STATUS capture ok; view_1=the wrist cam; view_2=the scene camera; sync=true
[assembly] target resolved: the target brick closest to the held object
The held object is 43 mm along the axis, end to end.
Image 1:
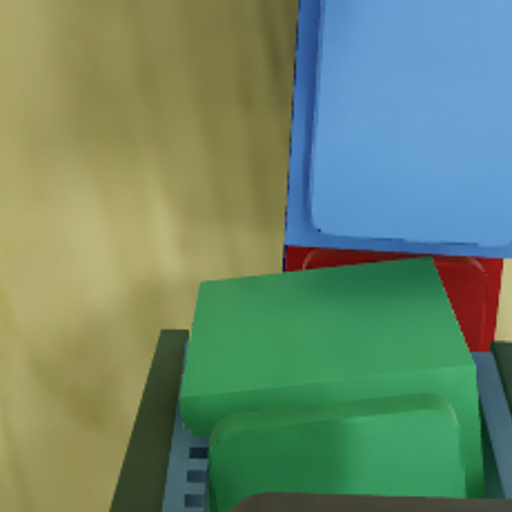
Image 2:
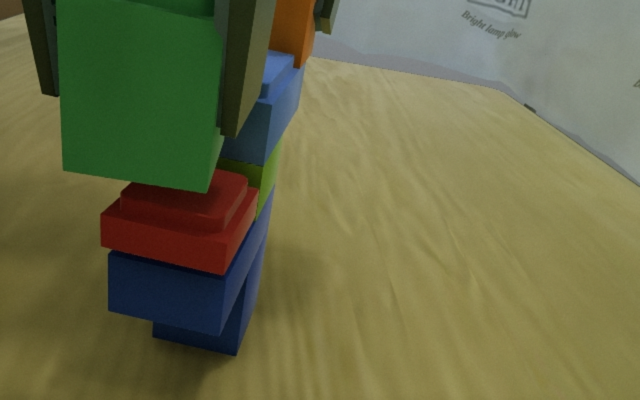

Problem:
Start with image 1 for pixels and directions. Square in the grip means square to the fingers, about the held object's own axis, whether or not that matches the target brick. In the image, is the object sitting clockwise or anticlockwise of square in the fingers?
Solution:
anticlockwise

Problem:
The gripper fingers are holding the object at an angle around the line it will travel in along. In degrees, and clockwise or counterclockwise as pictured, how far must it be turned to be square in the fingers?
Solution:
8.8 degrees, clockwise

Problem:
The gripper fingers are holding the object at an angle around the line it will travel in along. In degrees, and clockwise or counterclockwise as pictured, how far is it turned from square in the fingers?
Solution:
8.8 degrees, counterclockwise

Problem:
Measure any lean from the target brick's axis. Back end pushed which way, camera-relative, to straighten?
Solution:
Toward the camera.

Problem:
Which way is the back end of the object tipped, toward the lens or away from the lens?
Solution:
Away from the lens

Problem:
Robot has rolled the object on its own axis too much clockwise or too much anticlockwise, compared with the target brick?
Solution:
anticlockwise

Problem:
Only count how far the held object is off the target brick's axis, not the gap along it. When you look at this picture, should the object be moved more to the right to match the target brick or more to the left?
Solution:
right
